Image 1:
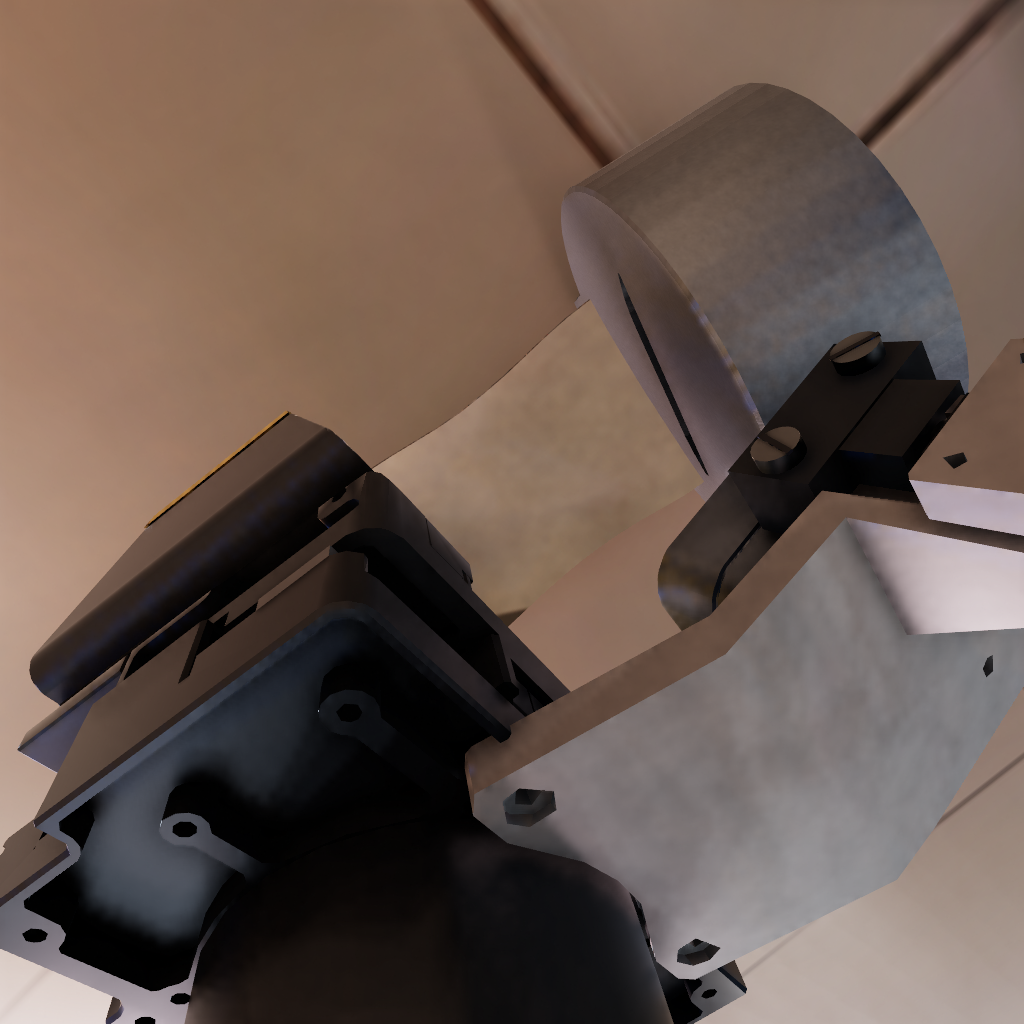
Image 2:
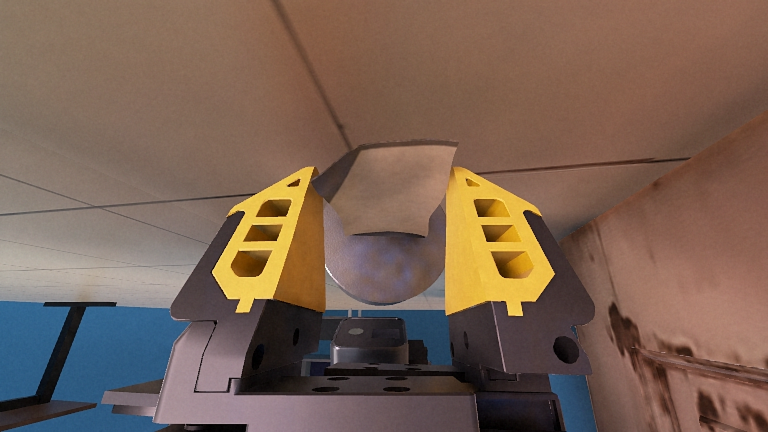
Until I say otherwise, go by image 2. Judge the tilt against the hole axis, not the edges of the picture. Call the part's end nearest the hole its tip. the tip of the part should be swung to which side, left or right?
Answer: left
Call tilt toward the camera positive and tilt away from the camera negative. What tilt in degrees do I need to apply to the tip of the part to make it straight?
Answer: +2°
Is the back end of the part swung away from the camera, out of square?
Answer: No
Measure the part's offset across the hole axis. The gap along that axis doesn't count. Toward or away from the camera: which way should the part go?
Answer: Away from the camera
